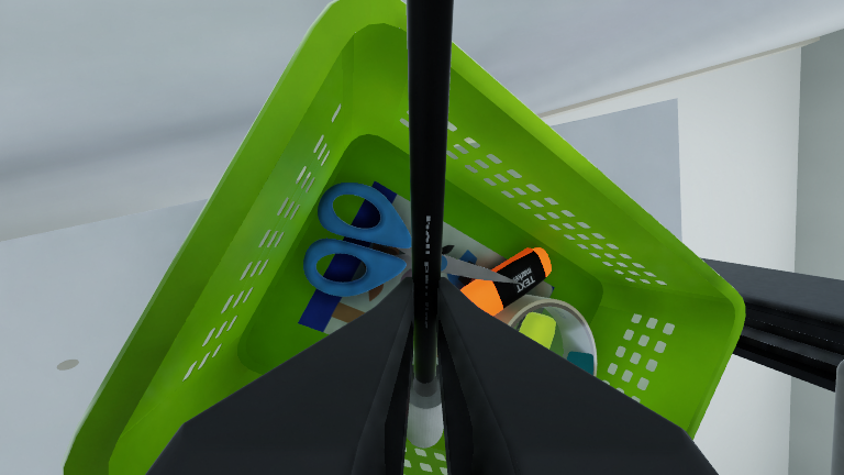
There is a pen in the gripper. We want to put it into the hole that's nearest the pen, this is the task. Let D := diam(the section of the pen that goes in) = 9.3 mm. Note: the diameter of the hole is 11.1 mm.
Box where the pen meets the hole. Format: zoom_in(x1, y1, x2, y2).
zoom_in(380, 310, 490, 420)
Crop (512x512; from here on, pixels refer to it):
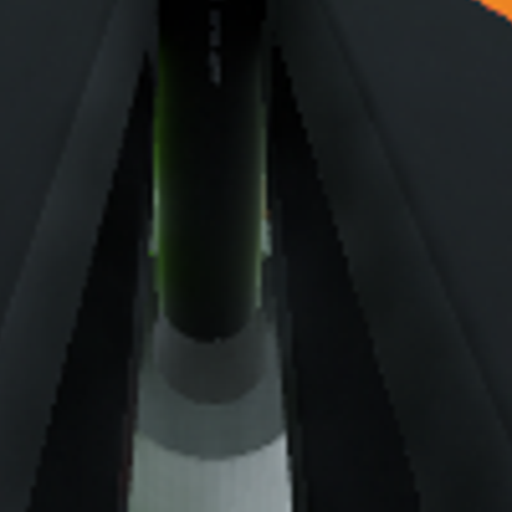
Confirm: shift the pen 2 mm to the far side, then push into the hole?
No. That move goes the wrong way. Tilt the pen's tail end 4 degrees to the near side, pivoting on its leading end. Move the pen 2 mm to the near side. Then push it straight in.
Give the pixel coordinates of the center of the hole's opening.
[212, 341]
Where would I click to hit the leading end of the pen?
[209, 298]
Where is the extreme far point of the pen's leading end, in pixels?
[211, 252]
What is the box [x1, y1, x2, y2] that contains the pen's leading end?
[158, 252, 259, 348]
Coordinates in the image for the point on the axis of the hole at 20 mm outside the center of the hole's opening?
[218, 224]
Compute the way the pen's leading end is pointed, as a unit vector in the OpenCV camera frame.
[0.00, 0.84, 0.54]
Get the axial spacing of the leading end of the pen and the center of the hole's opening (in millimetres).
4
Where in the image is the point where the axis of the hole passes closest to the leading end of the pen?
[213, 320]
